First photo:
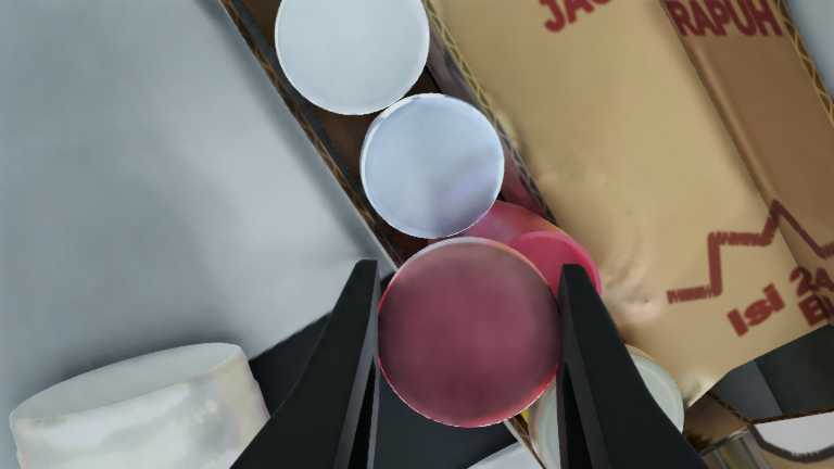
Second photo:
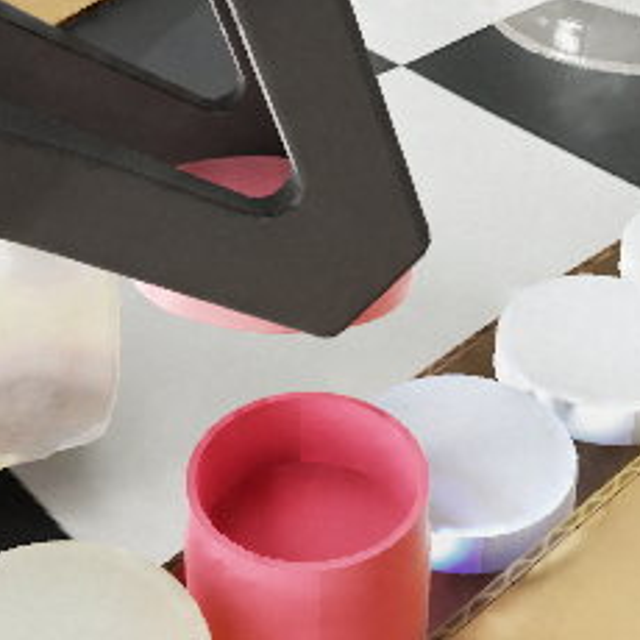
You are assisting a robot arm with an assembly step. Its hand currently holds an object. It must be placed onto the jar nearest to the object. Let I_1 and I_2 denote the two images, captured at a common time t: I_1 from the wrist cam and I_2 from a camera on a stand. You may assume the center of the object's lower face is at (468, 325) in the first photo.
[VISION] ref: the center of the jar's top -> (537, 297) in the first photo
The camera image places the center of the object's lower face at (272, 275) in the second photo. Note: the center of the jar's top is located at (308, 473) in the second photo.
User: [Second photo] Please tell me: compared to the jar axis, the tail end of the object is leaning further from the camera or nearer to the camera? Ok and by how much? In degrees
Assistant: further, 15°
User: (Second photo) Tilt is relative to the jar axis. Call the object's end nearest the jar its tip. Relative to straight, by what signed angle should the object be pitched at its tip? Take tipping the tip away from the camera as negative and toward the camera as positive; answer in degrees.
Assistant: -15°
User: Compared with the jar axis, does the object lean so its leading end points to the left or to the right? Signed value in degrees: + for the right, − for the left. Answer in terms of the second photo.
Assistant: -4
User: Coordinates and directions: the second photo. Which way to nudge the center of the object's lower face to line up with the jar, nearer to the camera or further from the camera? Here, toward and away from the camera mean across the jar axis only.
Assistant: nearer
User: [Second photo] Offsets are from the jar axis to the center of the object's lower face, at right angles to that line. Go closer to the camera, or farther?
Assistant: Closer.
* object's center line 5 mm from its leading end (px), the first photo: (468, 331)
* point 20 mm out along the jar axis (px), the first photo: (575, 329)
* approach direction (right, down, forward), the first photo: [-0.19, -0.20, 0.96]
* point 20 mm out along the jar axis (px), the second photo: (307, 318)
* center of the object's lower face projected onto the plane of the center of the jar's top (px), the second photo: (273, 369)
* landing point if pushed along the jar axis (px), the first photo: (450, 304)
